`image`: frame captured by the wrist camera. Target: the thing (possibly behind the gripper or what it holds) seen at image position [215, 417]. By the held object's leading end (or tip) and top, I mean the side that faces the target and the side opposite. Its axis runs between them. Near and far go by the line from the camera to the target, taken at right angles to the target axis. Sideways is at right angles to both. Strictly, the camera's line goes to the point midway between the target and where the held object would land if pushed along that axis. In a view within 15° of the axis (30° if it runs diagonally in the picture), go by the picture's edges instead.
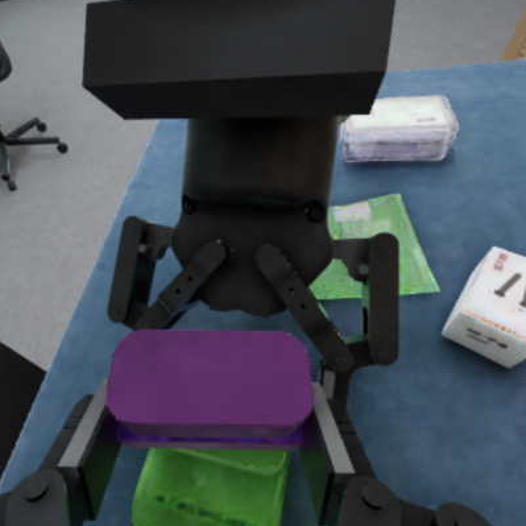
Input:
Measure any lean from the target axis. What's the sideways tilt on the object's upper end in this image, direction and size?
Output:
Right, 5.5°

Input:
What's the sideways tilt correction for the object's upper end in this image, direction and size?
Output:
Left, 5.5°

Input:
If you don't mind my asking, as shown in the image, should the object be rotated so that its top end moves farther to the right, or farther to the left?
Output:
Its top end should move 5.5° farther to the left.

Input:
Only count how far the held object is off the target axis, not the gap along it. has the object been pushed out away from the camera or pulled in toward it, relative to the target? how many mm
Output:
pushed out away from the camera, 2 mm

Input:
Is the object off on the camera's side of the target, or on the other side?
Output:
the other side

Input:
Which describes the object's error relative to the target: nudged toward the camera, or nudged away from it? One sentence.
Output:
It's nudged away from the camera.

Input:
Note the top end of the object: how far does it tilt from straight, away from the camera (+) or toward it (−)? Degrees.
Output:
-7.2°

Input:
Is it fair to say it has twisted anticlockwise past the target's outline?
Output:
Yes

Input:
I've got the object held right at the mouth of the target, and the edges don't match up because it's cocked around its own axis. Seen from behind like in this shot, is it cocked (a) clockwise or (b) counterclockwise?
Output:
b
